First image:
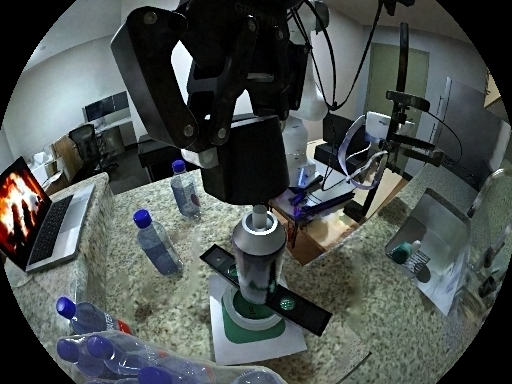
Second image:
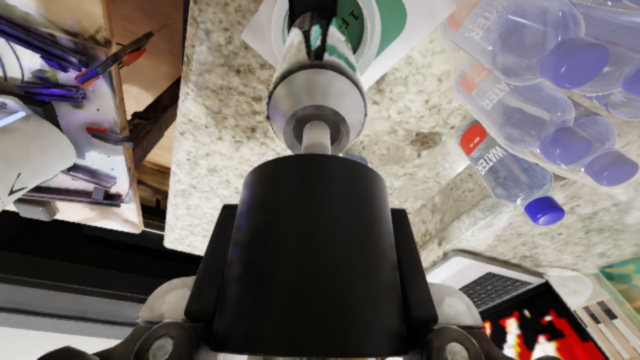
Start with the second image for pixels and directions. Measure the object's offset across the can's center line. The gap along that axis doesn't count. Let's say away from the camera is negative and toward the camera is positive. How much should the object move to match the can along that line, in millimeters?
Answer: +4 mm

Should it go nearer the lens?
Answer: Yes

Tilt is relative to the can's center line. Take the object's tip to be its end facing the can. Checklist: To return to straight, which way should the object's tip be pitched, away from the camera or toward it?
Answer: The tip should be pitched 16° away from the camera.
